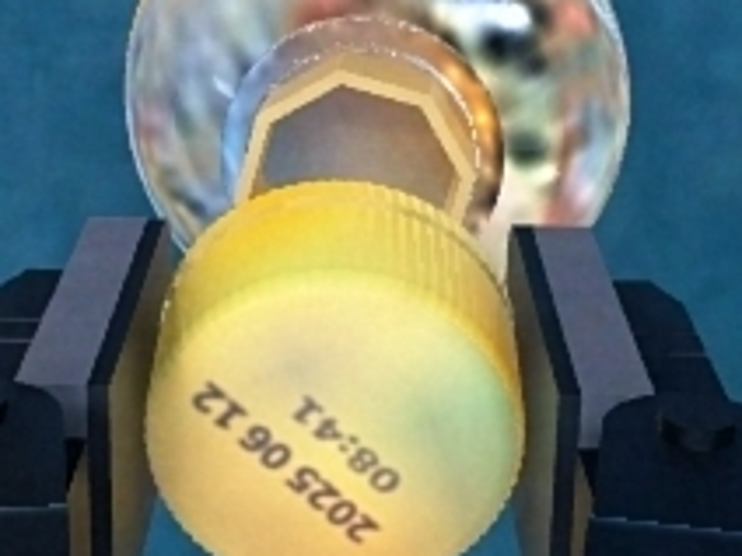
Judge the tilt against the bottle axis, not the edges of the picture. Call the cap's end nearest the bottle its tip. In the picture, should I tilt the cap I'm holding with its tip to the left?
No
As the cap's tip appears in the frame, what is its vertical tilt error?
Tip tilted up
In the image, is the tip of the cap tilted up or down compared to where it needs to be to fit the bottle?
up
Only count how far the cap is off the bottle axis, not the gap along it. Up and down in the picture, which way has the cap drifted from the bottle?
Down
